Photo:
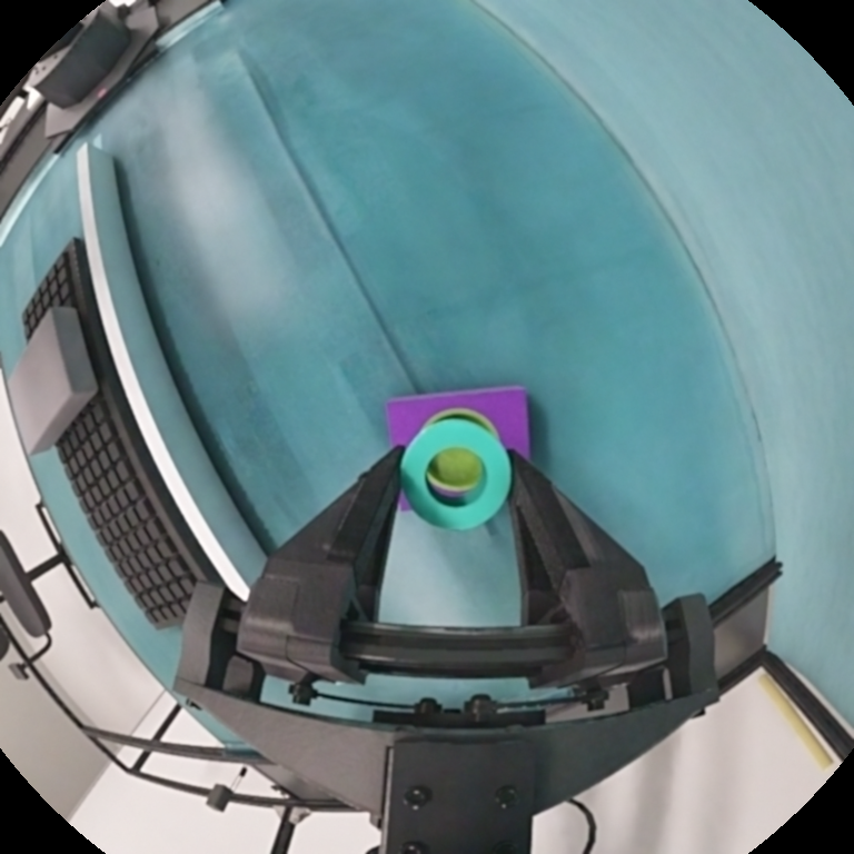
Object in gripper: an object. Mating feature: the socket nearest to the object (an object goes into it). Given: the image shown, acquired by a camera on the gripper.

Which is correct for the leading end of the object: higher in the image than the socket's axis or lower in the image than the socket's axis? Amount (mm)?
6 mm higher
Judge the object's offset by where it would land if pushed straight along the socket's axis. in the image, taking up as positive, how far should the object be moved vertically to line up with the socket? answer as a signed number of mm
-6 mm
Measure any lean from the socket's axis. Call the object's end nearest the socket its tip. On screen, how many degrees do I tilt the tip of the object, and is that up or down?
7°, up
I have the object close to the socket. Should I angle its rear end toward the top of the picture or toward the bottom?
Bottom
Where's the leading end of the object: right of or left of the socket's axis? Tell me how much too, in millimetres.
4 mm left
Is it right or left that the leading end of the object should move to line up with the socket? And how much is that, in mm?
4 mm right
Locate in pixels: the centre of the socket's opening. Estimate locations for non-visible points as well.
x=458, y=450
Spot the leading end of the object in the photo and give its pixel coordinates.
x=454, y=469
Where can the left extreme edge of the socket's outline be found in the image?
x=420, y=450
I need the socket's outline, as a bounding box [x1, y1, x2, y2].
[420, 413, 495, 486]
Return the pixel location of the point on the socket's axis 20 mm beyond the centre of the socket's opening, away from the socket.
x=459, y=460
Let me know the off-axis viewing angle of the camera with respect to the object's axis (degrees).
10
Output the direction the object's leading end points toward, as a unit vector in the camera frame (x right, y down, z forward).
[0.04, -0.06, 1.00]
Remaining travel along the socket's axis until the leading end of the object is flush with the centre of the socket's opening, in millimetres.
Can't tell exactly from nearly end-on: roughly 49 to 71 mm. A side view would settle it.
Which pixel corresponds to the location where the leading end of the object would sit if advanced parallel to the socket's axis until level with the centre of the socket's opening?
x=451, y=441
